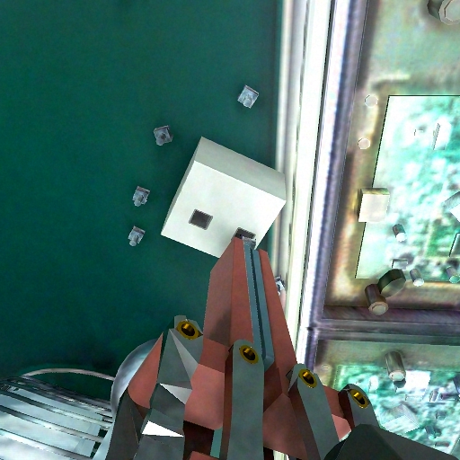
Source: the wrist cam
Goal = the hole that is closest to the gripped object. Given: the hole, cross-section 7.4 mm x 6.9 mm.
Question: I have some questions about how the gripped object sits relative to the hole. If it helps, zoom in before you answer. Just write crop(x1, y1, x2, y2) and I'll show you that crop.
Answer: crop(190, 190, 290, 290)
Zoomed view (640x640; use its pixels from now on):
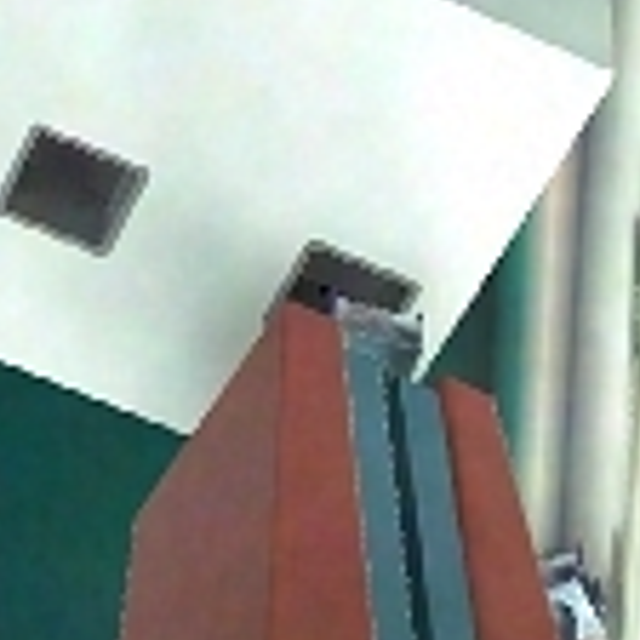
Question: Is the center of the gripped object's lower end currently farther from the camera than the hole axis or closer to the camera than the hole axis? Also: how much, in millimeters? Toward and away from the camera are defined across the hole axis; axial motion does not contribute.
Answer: closer, 0.3 mm
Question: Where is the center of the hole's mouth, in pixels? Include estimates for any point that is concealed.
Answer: (341, 304)
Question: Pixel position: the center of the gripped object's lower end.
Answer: (362, 330)
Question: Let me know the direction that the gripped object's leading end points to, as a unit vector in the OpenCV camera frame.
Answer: [0.02, -0.55, 0.84]
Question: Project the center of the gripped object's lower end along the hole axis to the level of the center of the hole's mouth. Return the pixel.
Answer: (364, 301)
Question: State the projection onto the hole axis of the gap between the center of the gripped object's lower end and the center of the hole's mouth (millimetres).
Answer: 3.3 mm
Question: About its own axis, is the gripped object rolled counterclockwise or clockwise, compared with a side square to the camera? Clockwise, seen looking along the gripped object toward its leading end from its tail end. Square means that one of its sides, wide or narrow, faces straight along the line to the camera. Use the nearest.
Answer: clockwise
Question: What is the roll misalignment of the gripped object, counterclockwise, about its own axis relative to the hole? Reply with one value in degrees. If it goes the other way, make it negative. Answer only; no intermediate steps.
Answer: 5
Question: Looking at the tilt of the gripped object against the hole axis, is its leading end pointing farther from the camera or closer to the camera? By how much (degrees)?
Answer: farther, 2°
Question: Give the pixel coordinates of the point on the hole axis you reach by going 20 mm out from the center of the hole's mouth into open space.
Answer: (327, 492)
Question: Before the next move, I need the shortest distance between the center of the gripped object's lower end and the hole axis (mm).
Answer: 1.6 mm
